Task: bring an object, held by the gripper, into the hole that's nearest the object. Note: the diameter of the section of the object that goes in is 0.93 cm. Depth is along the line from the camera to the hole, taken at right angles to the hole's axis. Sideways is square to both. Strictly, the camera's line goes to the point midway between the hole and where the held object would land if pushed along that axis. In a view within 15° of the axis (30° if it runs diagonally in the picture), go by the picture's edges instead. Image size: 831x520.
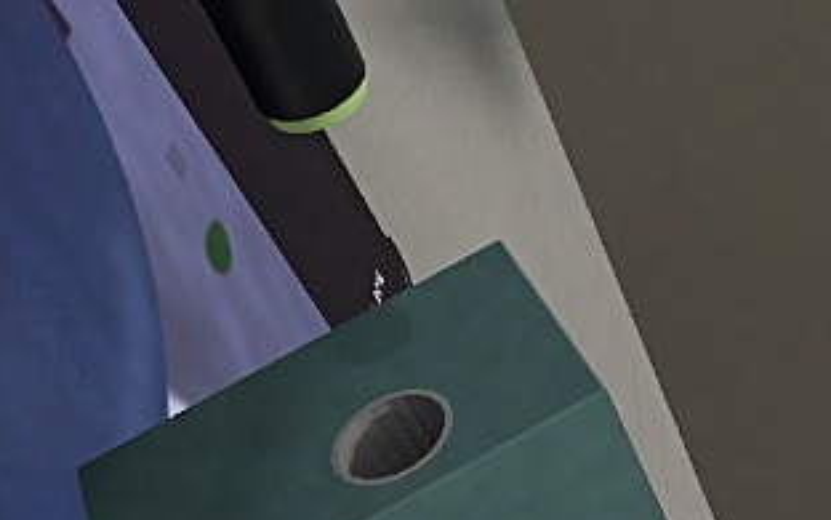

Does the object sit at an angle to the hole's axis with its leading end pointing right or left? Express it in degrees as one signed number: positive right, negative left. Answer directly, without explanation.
-2

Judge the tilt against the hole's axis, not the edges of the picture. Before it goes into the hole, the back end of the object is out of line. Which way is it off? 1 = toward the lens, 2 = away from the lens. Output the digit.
1

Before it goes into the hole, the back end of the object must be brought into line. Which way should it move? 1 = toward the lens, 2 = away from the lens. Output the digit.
2

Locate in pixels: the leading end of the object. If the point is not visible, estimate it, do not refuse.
(318, 99)

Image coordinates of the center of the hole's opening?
(391, 436)

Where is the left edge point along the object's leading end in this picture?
(266, 125)

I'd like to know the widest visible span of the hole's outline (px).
117

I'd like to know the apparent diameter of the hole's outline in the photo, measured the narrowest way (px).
71

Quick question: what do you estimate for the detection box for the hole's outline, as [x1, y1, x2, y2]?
[338, 394, 445, 479]

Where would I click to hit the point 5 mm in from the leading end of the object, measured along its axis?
(290, 44)

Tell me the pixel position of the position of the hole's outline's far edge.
(374, 405)

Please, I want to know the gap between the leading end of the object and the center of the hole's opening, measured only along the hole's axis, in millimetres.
34.6

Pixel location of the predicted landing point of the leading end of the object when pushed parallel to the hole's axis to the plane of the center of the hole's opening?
(488, 404)

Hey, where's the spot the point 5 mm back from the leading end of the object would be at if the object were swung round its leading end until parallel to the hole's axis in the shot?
(286, 43)

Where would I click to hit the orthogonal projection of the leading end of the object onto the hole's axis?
(201, 141)
